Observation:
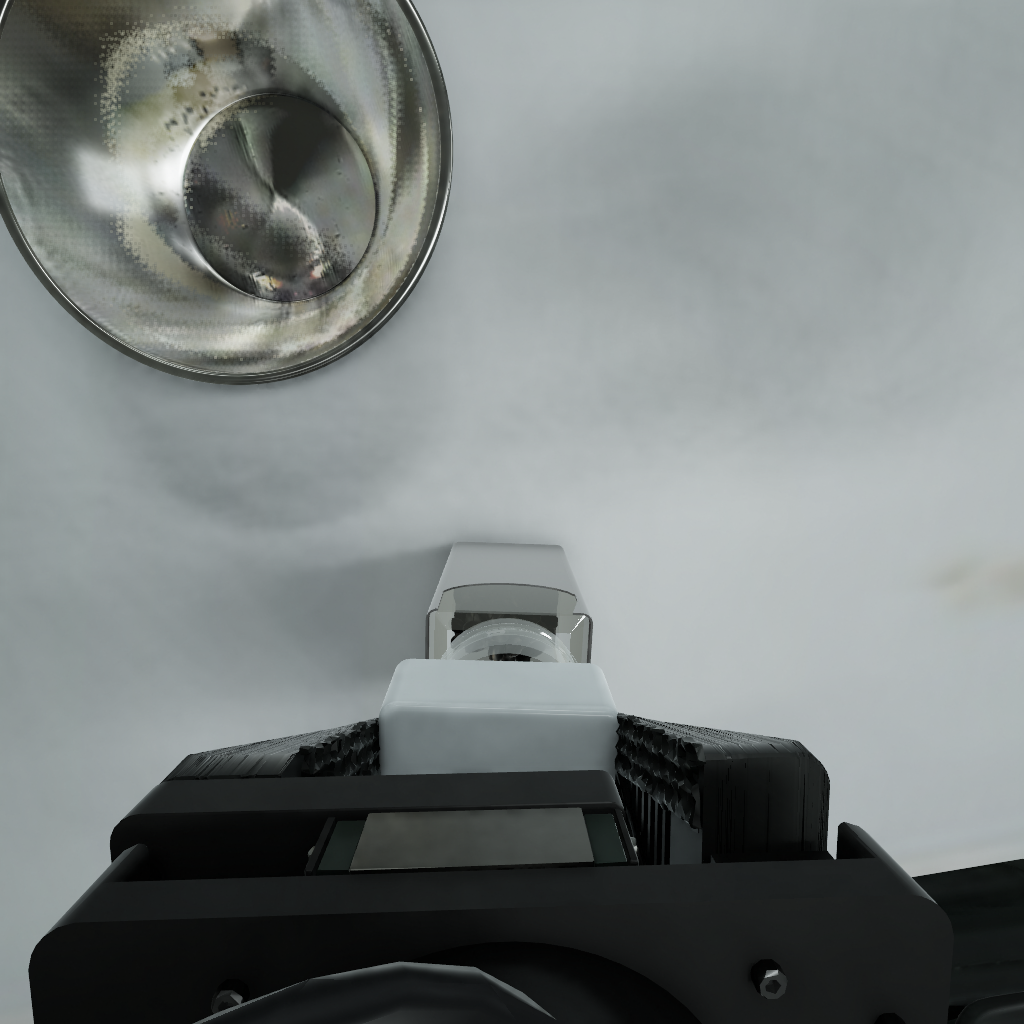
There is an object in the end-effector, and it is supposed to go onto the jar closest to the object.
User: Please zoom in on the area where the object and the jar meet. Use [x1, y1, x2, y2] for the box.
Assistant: [330, 620, 640, 930]
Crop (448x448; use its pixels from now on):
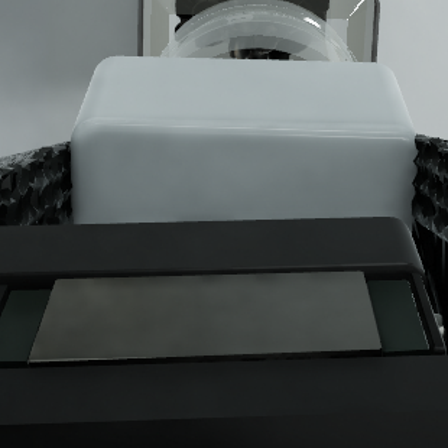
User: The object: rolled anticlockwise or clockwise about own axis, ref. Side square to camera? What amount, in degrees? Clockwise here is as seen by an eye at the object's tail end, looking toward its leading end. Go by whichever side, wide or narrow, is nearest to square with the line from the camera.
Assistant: Clockwise, 1 degree
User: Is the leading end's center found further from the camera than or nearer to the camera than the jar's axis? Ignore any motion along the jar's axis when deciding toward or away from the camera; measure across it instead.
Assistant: Further
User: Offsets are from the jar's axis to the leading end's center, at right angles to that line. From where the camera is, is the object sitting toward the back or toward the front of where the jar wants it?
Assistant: back
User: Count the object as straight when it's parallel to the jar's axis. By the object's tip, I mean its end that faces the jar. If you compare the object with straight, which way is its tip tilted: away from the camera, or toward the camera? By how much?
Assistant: Toward the camera, 2 degrees
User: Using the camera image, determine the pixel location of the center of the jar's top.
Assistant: (255, 144)
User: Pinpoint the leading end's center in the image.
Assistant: (241, 193)
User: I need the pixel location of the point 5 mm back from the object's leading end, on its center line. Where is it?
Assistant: (241, 209)
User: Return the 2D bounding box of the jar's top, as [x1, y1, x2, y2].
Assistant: [140, 36, 369, 247]
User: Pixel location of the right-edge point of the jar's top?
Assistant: (372, 145)
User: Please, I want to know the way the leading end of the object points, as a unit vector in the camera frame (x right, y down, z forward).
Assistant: [-0.02, -0.21, 0.98]
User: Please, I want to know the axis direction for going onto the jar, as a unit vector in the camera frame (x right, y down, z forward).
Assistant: [-0.01, -0.18, 0.98]
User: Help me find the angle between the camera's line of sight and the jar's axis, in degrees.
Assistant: 30 degrees
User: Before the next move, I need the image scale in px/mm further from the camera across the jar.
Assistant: 4.1
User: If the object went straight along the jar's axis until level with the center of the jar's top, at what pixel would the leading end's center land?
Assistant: (242, 147)
